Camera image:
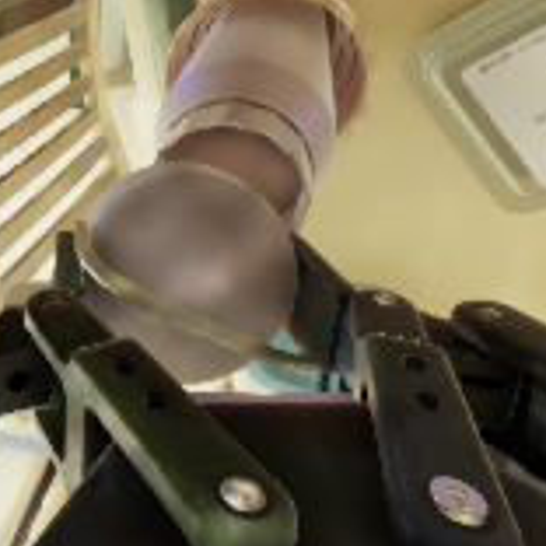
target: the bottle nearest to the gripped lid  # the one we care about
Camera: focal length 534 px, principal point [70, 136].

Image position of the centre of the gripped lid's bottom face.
[174, 259]
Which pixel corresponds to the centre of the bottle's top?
[225, 193]
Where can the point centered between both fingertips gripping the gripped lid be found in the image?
[170, 254]
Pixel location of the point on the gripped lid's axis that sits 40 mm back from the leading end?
[212, 325]
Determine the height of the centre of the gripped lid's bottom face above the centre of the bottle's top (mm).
34 mm
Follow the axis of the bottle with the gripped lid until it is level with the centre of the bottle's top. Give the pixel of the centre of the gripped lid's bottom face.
[195, 201]
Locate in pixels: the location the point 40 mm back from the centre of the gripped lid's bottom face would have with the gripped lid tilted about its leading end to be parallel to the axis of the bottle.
[137, 361]
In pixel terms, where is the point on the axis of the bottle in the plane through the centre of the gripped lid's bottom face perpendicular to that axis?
[209, 251]
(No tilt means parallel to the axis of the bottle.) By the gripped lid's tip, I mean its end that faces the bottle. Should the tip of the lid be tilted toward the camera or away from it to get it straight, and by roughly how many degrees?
Toward the camera, 22°
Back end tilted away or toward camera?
toward
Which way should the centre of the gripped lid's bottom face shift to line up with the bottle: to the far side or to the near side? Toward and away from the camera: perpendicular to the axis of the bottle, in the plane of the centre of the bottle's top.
near side
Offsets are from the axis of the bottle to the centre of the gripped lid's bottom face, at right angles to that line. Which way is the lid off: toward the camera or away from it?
Away from the camera, 7 mm.
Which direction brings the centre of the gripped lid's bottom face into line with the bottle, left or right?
right
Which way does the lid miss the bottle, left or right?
left
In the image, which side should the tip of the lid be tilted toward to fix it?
Right
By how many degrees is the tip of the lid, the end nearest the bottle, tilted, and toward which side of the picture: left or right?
19° to the left
